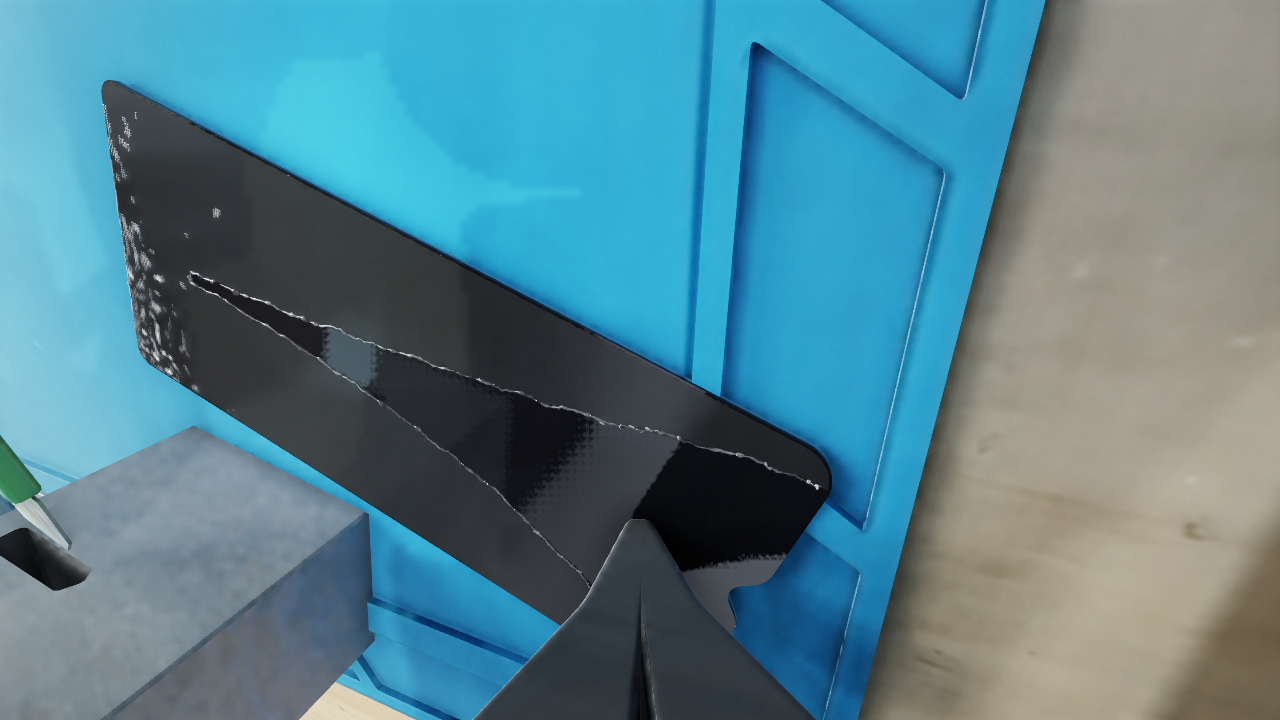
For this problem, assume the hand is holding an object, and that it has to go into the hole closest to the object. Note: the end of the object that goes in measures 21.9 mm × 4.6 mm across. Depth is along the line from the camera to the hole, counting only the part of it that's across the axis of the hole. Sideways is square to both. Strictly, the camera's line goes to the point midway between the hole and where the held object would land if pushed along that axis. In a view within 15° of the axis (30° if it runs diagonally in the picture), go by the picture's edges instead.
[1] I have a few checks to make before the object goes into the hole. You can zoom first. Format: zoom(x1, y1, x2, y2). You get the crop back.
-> zoom(0, 440, 210, 650)
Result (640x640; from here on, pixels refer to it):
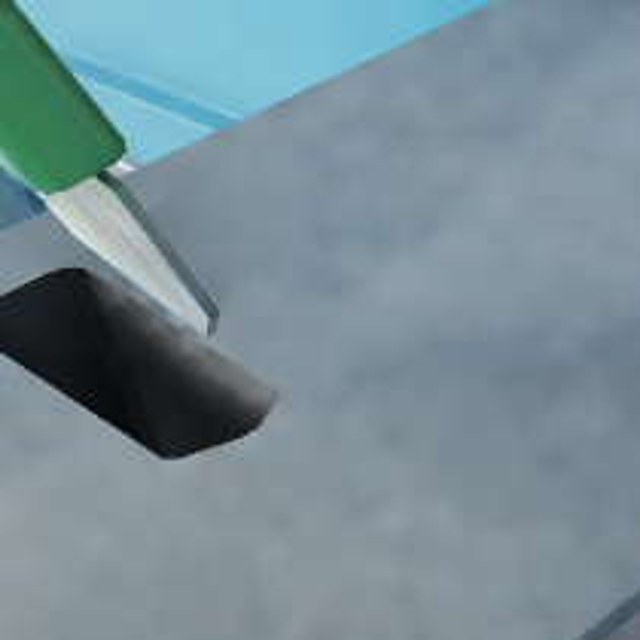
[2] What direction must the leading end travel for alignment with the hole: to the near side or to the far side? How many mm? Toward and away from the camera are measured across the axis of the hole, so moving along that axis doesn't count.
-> Near side, 0.6 mm
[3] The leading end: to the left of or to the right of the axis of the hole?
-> Right
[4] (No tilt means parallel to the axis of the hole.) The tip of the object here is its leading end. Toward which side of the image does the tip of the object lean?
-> Right
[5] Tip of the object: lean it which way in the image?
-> Left
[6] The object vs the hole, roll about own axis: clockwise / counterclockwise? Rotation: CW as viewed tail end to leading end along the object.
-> Clockwise
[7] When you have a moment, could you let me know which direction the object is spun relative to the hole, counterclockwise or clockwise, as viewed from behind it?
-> Clockwise
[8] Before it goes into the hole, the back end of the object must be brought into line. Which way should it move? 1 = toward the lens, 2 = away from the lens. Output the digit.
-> 2
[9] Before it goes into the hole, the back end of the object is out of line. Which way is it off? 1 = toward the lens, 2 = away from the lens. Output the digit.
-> 1
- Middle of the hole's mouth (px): x=125, y=361
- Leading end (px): x=155, y=294
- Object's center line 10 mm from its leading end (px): x=78, y=199
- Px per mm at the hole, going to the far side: 9.6
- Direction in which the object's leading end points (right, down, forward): [-0.11, 0.79, 0.60]
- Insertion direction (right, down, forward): [-0.19, 0.86, 0.47]
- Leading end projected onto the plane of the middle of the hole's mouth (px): x=173, y=338
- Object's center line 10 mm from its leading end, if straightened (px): x=110, y=183
